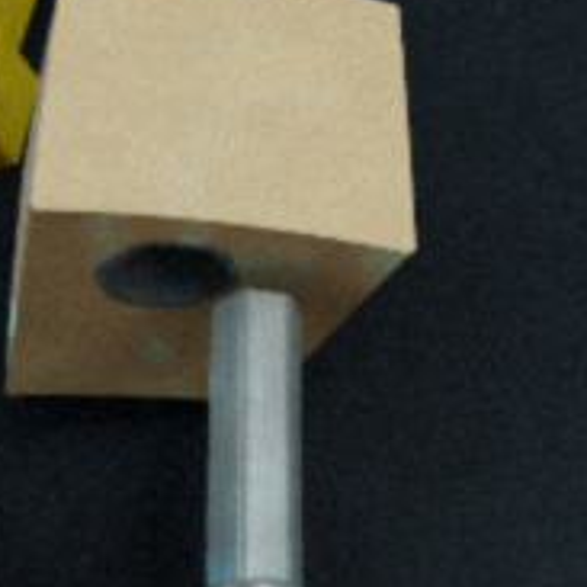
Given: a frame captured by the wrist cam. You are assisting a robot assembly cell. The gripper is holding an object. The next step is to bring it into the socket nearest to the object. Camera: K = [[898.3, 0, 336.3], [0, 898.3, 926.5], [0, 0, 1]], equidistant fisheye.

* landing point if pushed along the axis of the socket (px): (256, 273)
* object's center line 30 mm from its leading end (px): (254, 528)
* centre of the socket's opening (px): (167, 276)
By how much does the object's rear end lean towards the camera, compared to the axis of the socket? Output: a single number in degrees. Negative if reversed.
5
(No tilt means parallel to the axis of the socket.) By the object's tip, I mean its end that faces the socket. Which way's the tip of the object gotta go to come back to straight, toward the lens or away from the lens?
Toward
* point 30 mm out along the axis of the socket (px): (164, 497)
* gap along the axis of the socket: 0.5 cm
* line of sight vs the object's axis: 58°
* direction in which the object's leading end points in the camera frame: [-0.01, -0.99, -0.13]
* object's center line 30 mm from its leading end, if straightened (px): (258, 534)
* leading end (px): (256, 306)
